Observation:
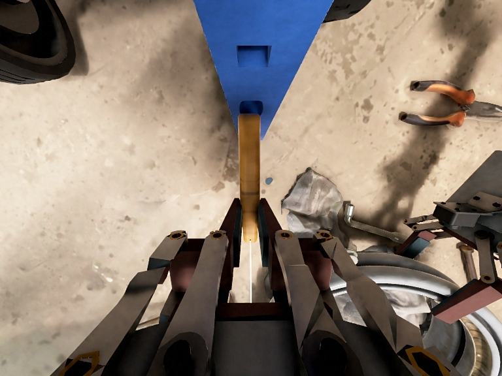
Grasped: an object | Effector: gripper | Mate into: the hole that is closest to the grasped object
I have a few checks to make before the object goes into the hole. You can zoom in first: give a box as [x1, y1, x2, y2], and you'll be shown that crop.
[130, 40, 400, 310]
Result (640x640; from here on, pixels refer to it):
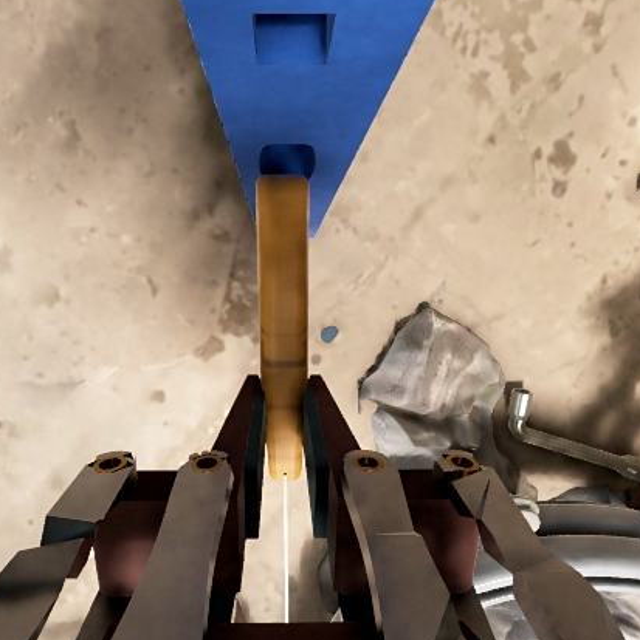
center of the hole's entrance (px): (287, 167)
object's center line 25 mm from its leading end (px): (283, 258)
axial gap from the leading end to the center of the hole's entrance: 4.2 mm
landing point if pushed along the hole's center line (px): (282, 163)
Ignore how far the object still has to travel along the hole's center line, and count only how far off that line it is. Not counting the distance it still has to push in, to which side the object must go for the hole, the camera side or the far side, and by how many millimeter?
To the far side, 3.5 mm.
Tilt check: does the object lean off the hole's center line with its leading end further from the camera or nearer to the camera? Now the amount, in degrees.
6 degrees nearer
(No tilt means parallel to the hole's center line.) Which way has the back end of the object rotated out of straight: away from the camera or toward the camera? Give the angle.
Away from the camera, 6°
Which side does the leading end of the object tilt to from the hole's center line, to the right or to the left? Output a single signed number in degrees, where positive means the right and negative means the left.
0
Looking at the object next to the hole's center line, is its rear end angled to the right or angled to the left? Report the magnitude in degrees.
0 degrees
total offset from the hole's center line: 3.9 mm
